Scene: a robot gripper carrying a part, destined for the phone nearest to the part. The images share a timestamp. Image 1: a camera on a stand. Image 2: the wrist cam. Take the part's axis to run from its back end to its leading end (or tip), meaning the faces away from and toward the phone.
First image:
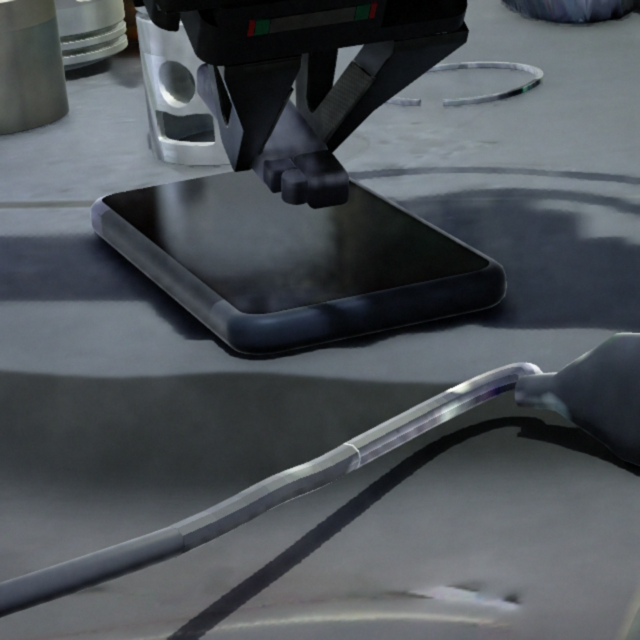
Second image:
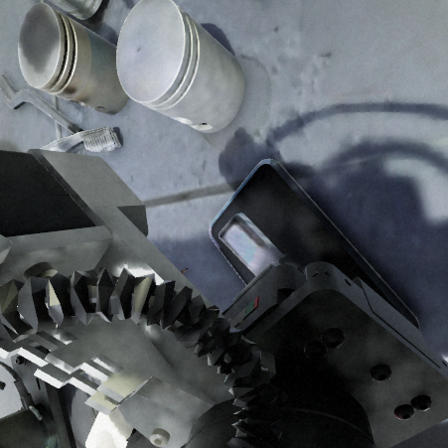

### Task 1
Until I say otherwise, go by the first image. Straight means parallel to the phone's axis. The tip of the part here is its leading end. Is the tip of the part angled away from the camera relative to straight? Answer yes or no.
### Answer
yes

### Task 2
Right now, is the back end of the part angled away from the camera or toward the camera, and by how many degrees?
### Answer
Toward the camera, 14 degrees

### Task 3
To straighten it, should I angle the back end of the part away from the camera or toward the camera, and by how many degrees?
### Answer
Away from the camera, 14 degrees

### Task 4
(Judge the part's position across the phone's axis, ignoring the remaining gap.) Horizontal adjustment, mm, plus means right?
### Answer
0.9 mm

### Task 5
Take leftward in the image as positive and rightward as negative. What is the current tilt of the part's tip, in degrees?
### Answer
5°

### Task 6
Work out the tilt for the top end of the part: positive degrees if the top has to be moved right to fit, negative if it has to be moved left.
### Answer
-5°

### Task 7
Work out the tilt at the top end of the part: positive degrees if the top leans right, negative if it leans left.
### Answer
+5°

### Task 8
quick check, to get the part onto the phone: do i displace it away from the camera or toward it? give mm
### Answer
toward the camera, 6.2 mm

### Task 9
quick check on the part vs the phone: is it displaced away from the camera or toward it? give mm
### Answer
away from the camera, 6.2 mm
